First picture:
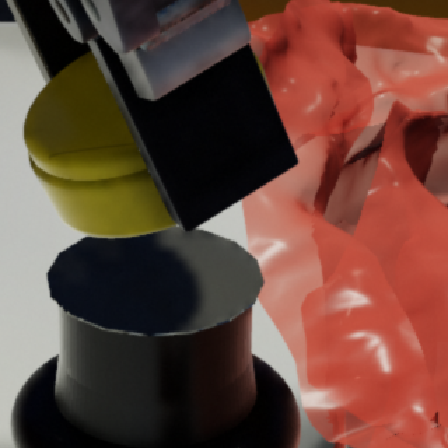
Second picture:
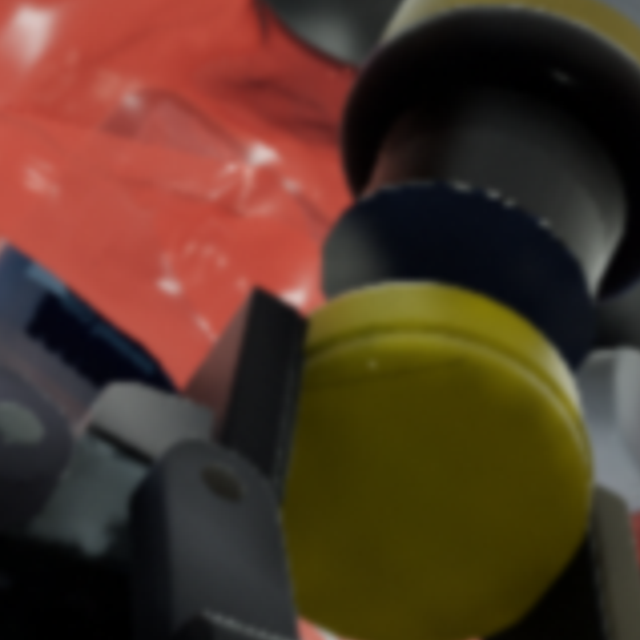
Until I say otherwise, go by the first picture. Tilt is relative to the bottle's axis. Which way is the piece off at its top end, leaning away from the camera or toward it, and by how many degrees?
Toward the camera, 4°
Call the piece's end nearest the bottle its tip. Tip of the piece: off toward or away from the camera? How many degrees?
Away, 4°
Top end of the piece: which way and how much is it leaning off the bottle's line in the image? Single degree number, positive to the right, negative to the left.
-21°
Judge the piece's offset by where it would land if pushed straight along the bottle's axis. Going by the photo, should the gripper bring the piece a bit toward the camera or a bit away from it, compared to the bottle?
A bit toward the camera, 3.8 mm.
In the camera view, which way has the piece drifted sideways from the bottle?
To the right
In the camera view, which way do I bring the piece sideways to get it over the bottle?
To the left
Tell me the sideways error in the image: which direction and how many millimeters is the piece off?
Right, 2.0 mm
